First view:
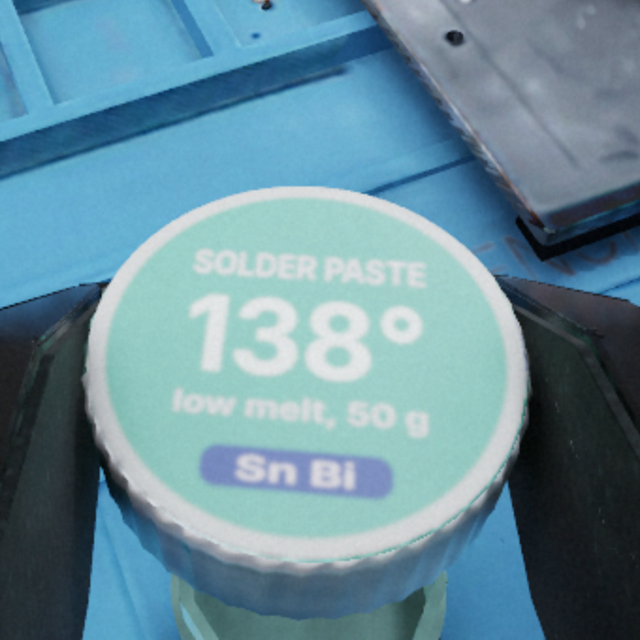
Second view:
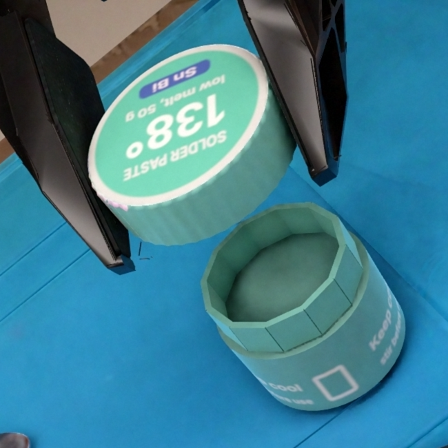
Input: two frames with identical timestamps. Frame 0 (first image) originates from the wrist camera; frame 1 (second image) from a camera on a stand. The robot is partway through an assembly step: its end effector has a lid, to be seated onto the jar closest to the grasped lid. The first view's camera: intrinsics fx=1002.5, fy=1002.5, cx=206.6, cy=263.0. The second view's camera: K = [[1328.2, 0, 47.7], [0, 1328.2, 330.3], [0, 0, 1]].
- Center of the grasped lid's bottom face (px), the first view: [299, 418]
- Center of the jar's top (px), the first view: [309, 555]
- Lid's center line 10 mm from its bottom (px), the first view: [302, 361]
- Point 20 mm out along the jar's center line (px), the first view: [316, 489]
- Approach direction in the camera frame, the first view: [0.05, 0.58, 0.81]
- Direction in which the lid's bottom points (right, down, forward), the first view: [0.04, 0.61, 0.79]
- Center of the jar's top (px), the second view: [271, 264]
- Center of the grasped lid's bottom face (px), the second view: [205, 163]
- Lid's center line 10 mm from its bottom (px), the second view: [179, 129]
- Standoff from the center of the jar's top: 33 mm
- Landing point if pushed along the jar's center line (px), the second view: [281, 266]
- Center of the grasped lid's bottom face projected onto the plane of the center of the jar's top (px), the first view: [291, 540]
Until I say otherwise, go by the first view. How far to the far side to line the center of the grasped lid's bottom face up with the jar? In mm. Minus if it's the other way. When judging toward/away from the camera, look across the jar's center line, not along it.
-2
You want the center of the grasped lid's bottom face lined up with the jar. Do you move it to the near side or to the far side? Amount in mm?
2 mm to the near side
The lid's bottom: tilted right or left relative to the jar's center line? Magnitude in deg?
0°
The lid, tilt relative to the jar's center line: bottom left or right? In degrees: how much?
0°
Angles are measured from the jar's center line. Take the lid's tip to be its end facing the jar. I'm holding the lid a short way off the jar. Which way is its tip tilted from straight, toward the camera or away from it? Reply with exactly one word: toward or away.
toward
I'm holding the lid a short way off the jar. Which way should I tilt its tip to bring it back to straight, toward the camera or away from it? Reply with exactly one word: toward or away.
away
